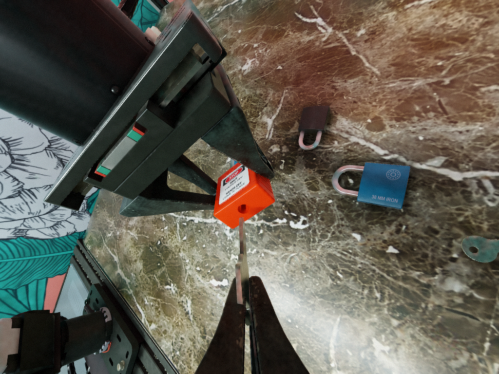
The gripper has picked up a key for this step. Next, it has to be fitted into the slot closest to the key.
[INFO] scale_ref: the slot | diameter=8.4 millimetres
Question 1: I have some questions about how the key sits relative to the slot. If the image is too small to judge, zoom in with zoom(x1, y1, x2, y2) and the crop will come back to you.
zoom(190, 190, 290, 290)
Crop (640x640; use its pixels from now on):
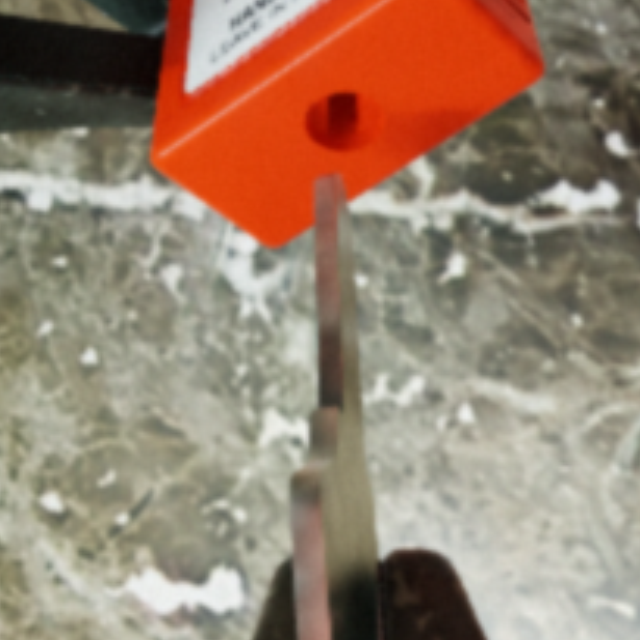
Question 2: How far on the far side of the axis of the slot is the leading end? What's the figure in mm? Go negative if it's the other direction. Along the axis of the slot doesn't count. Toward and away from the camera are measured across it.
-0.1
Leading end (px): (332, 182)
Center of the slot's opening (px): (345, 122)
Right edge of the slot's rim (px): (385, 119)
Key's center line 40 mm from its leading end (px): (347, 582)
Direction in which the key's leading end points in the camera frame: [-0.06, -0.59, 0.81]
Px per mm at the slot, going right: 9.7
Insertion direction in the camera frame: [-0.07, -0.59, 0.81]
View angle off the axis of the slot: 42°
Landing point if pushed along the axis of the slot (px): (329, 122)
